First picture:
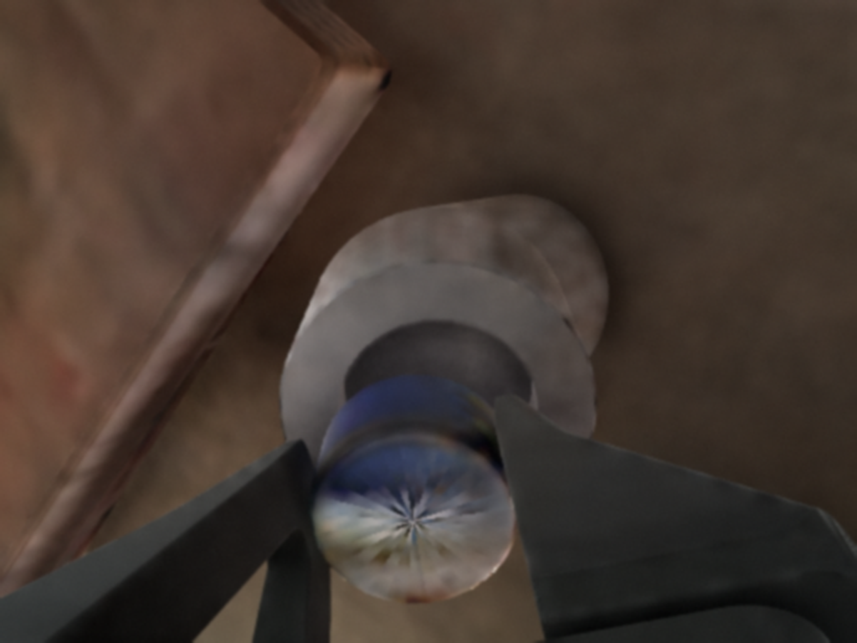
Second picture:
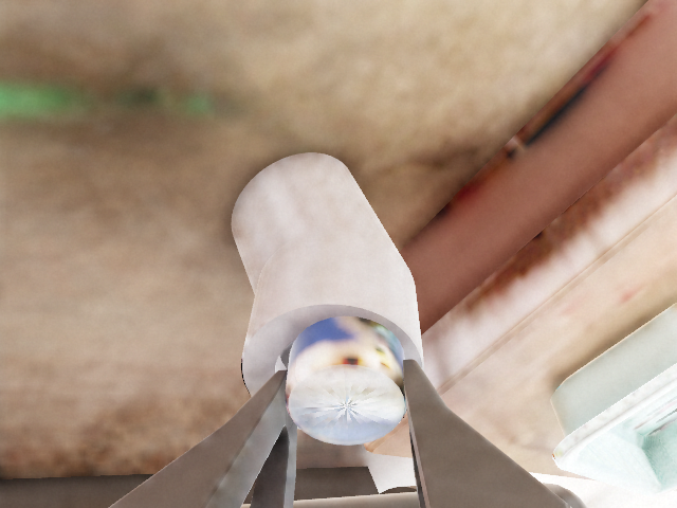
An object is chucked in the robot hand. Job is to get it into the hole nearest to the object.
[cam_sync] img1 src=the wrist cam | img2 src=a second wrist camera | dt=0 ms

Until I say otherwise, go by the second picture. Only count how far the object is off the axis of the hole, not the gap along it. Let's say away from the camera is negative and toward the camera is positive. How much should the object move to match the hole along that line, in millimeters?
-7.3 mm
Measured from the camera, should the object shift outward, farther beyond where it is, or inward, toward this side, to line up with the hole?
Outward
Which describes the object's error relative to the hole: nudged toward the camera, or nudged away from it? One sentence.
It's nudged toward the camera.
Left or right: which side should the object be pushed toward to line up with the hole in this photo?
left
